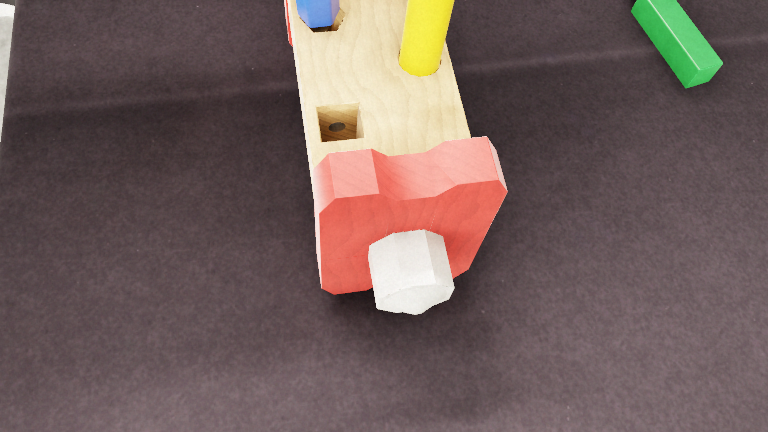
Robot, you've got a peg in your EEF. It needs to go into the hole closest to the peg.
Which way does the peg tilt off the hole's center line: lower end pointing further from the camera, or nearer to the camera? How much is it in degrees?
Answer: 11 deg further
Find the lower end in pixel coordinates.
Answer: x=318, y=11
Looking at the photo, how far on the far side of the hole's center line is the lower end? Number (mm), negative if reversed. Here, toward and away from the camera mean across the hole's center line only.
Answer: 0.5
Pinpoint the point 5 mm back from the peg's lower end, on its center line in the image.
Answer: x=317, y=3
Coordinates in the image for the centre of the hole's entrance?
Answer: x=322, y=16
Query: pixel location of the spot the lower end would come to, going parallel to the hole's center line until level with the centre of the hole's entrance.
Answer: x=318, y=15
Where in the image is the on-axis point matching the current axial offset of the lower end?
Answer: x=322, y=12
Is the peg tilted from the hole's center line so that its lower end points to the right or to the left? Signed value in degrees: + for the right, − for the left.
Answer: 2
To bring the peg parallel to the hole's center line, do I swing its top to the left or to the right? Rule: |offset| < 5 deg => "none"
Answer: none
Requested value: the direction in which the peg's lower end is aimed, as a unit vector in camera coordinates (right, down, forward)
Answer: [-0.04, 0.26, 0.96]
